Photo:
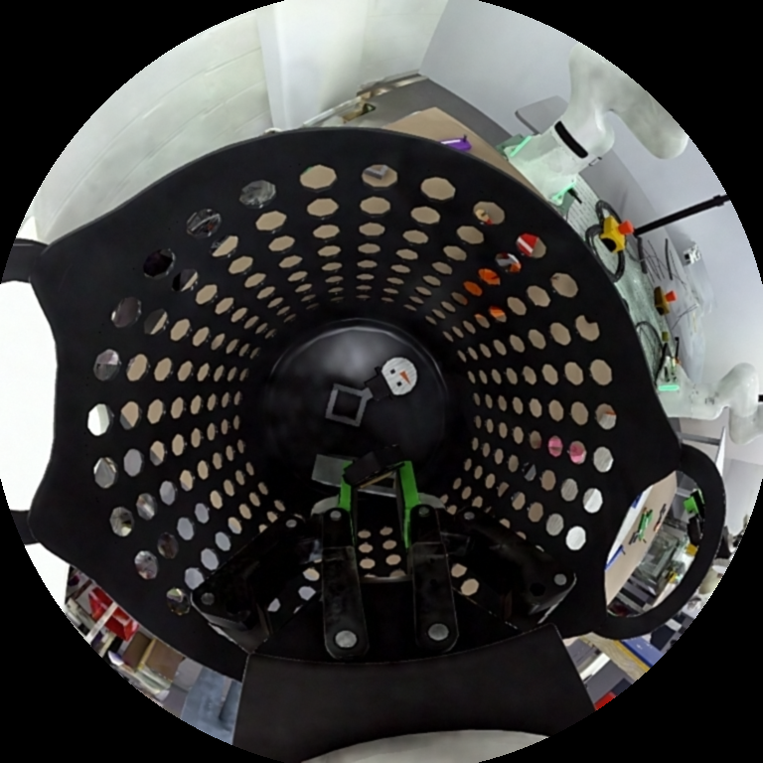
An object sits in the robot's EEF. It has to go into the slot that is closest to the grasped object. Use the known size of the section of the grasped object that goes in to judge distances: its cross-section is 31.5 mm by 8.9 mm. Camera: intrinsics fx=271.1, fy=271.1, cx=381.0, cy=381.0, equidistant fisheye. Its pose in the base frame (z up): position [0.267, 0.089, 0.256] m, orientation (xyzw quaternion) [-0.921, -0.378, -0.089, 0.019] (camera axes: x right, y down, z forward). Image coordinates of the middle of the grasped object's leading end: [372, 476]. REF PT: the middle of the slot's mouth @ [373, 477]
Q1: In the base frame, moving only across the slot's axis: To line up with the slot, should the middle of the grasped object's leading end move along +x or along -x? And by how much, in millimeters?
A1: +x, 0.2 mm

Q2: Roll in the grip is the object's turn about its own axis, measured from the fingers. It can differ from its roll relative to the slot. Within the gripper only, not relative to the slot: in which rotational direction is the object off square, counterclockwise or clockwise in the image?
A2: Counterclockwise

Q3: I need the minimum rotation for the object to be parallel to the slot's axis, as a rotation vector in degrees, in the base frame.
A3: [1, 0, 0]

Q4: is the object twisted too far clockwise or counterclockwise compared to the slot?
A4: counterclockwise

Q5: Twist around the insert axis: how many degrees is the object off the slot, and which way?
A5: 35°, counterclockwise

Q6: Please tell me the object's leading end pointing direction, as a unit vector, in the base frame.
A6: [0.40, -0.25, -0.88]
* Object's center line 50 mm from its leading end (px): [374, 465]
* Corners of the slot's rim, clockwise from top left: [350, 466], [398, 474], [396, 488], [347, 480]
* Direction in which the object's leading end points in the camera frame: [-0.05, 0.44, 0.90]
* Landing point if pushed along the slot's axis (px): [372, 478]
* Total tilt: 1 degree
